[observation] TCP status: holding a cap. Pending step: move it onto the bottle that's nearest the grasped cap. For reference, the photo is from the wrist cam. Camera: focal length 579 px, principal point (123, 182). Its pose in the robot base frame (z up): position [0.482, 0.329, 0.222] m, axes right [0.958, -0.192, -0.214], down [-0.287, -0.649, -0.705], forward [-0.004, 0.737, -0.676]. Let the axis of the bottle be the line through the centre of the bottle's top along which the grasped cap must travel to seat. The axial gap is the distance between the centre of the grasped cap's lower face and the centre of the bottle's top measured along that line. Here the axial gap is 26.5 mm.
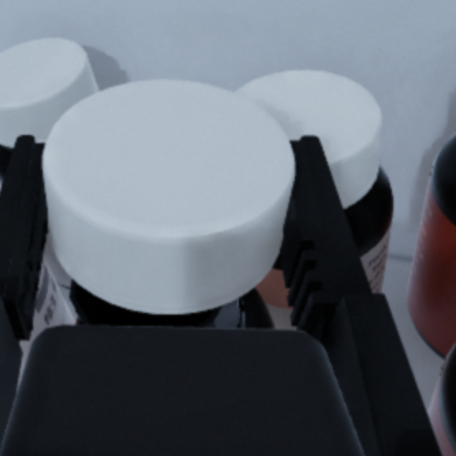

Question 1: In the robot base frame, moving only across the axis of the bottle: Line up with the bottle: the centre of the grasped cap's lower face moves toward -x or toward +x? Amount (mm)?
-x, 6 mm
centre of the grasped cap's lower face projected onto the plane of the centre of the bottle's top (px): (182, 290)
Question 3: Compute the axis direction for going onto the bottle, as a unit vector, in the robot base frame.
[0.00, 0.00, -1.00]
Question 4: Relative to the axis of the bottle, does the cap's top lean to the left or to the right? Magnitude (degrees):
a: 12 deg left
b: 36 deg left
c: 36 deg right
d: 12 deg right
d
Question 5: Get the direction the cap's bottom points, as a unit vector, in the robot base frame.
[-0.20, 0.02, -0.98]
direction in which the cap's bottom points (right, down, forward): [0.02, 0.74, 0.67]
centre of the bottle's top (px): (150, 273)
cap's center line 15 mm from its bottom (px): (166, 162)
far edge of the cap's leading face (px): (142, 145)
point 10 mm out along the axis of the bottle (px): (142, 248)
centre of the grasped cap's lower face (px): (164, 217)
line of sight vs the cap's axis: 44 deg
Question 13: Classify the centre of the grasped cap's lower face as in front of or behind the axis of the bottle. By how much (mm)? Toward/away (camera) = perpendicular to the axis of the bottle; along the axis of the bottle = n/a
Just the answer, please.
in front, 8 mm
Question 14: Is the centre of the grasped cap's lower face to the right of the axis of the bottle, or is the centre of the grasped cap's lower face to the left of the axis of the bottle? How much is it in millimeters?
right, 6 mm
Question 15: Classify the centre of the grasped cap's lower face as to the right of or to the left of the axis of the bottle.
right
